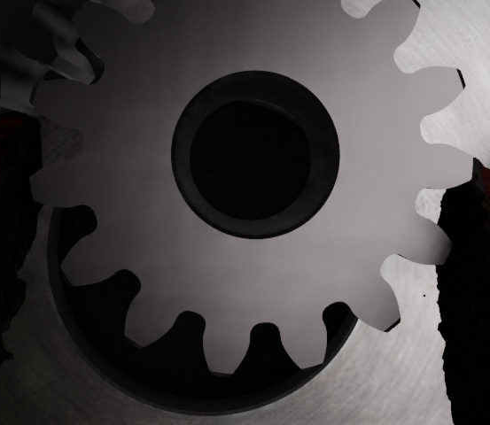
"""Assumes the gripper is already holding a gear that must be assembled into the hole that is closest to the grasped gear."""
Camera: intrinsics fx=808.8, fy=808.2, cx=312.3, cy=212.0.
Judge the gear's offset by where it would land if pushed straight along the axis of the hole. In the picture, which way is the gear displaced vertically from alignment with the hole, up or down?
Up
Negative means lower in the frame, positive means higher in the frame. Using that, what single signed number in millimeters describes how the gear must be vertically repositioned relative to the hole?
-15 mm
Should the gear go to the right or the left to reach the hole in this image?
The left
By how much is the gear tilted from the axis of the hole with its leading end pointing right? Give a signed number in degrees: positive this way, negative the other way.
-1
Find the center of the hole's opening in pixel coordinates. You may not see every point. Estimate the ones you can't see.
[210, 254]
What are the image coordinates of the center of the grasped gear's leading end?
[250, 159]
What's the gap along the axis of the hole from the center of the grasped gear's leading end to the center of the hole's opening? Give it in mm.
Unclear from nearly end-on: roughly 23 to 37 mm. A look from the side would help.
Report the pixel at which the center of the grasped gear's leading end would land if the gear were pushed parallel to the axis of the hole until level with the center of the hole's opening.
[249, 162]
